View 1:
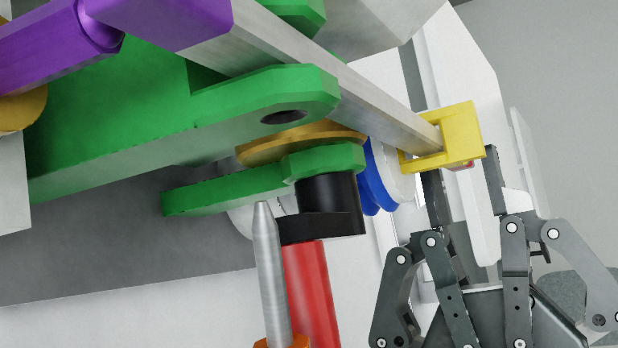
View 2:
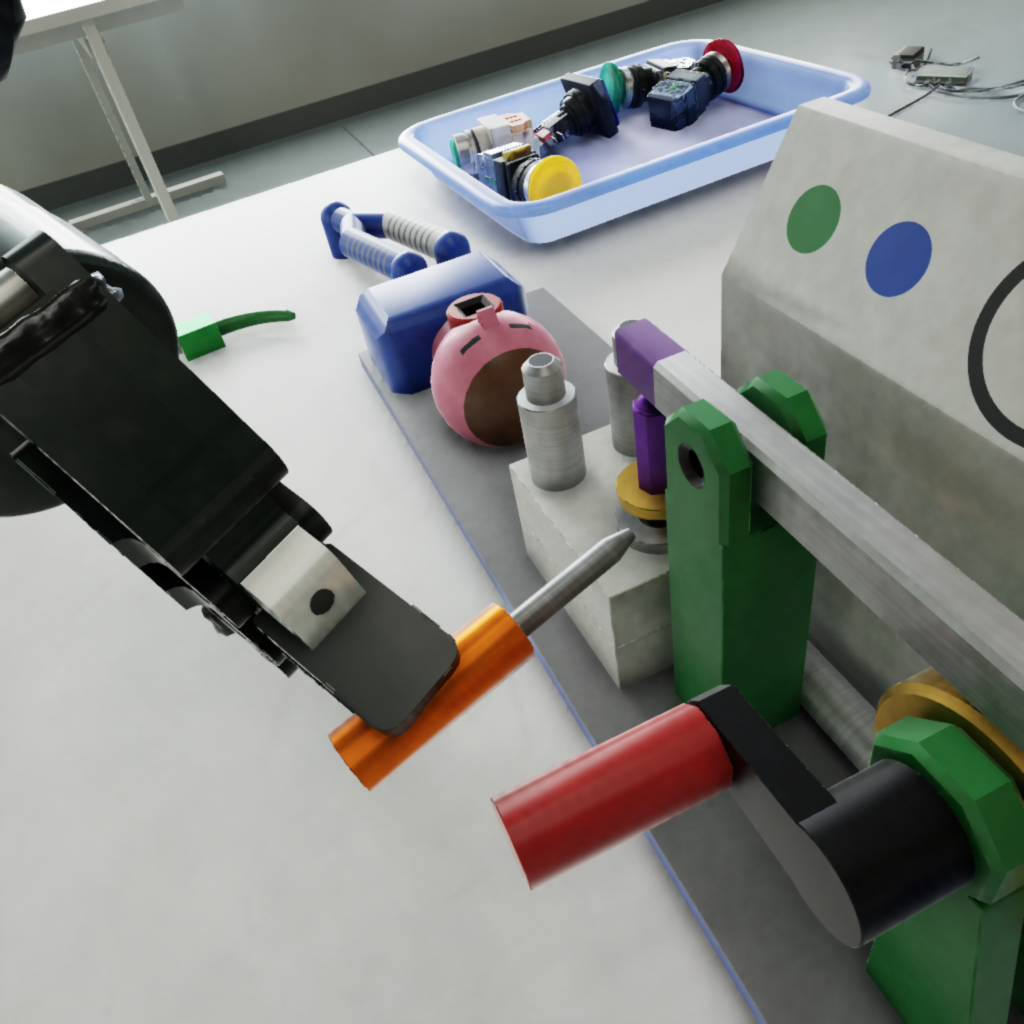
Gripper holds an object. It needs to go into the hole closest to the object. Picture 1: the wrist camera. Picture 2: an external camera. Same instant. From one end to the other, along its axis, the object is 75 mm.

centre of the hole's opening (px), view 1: (283, 117)
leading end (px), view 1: (261, 201)
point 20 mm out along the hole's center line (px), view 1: (298, 207)
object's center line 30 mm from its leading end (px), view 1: (278, 331)
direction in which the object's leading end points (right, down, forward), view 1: [-0.13, -0.99, -0.10]
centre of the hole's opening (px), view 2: (691, 465)
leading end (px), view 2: (630, 533)
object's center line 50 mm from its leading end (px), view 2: (449, 681)
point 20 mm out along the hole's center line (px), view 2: (608, 500)
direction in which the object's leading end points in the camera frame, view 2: [0.77, -0.59, 0.25]
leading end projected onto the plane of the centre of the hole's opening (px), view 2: (696, 505)
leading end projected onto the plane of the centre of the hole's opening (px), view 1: (249, 130)
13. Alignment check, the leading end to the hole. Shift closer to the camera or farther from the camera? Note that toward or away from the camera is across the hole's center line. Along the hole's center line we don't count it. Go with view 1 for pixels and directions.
closer
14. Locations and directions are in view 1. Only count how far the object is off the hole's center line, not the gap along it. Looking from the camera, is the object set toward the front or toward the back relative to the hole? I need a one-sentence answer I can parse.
It is set toward the back.
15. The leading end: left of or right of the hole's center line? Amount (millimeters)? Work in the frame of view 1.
left, 8 mm
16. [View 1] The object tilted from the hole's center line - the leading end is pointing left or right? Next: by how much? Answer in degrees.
right, 1.6°
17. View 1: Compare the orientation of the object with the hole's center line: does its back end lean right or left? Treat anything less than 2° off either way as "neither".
neither
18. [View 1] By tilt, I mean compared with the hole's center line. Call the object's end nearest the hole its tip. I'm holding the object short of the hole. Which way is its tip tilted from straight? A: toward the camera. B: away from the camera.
A
